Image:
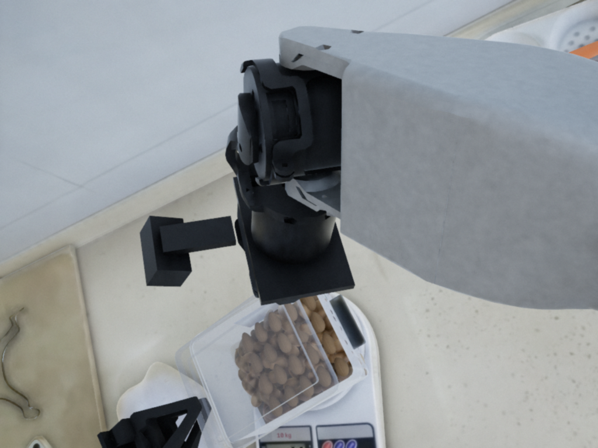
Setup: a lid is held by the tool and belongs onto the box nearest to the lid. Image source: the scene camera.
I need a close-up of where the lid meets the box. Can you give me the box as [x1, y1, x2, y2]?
[130, 138, 440, 448]
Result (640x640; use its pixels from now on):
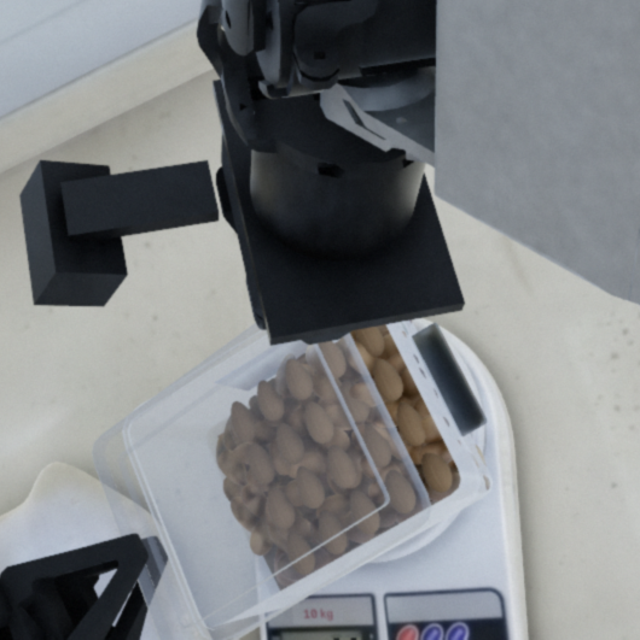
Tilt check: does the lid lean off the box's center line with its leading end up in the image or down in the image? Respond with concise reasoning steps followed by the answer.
Leading end at [254, 477]
10 mm back along its center line: [242, 478]
If it were straight, that would be at [245, 476]
The difference has a component of 1.5 px down in the image
At about 2.1 px/mm, that's 1.5 / 2.1 = 0.7 mm
Its tail end leans asin(0.7 / 10) = 4° that way, so its leading end points up in the image
Final answer: Up
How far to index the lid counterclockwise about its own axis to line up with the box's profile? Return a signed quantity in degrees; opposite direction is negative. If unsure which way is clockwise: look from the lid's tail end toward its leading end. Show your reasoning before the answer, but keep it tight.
Across its leading end, its midline runs from [206, 366] to [306, 597]
Matched to the box, that would run from [207, 365] to [305, 598]
So it's rolled about 0°
Final answer: 0
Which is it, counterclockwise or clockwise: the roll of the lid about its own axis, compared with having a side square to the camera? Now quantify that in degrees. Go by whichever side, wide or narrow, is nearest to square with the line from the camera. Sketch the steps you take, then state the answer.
Across its leading end, its midline runs from [206, 366] to [306, 597]
Square to the camera, that would run from [249, 349] to [260, 611]
So it's rolled about 25° counterclockwise
Final answer: Counterclockwise, 25 degrees
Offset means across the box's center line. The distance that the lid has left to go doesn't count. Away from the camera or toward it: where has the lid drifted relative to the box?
Away from it
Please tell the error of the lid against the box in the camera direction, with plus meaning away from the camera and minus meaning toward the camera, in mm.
+5.7 mm
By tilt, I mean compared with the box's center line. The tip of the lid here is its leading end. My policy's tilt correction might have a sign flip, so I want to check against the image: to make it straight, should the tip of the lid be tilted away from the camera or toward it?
The tip should be tilted away from the camera.
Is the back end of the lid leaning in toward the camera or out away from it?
away
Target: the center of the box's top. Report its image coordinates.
[285, 453]
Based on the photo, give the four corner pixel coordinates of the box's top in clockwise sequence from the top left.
[121, 423], [364, 273], [471, 487], [205, 637]
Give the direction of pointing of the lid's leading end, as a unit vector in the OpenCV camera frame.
[0.52, 0.16, 0.84]
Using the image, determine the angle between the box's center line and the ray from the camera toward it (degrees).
26 degrees
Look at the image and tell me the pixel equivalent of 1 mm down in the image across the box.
2.0
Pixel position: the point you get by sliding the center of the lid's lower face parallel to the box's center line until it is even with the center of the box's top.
[273, 478]
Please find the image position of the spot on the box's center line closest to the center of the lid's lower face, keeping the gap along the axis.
[267, 452]
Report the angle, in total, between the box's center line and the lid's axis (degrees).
9 degrees
